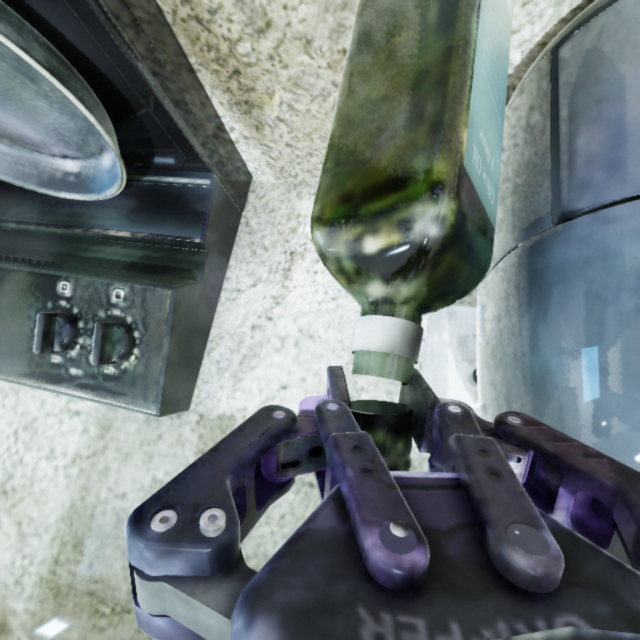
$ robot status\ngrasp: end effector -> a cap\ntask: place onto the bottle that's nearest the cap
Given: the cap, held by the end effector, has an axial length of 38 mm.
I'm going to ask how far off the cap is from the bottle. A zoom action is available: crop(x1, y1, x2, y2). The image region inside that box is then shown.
crop(310, 320, 440, 450)
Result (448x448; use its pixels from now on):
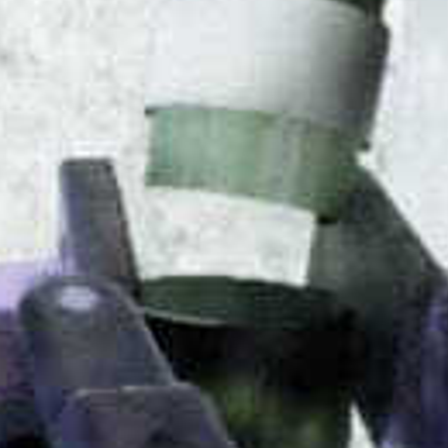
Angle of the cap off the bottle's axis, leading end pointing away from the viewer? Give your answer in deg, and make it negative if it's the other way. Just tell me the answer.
-13
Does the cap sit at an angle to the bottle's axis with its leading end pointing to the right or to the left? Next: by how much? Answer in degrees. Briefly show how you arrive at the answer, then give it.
Leading end at (228, 297)
10 mm back along its center line: (226, 378)
If it were straight, that would be at (216, 379)
The difference has a component of 9.8 px to the right
At about 8.22 px/mm, that's 9.8 / 8.22 = 1.2 mm
Its tail end leans asin(1.2 / 10) = 7° that way, so its leading end points to the left
Final answer: Left, 7°
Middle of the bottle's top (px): (243, 208)
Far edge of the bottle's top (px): (242, 217)
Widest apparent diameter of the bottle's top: 212 px
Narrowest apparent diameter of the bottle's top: 20 px
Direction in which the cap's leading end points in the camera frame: [0.04, -1.00, 0.03]
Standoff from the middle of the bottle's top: 11.8 mm
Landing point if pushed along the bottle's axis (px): (242, 204)
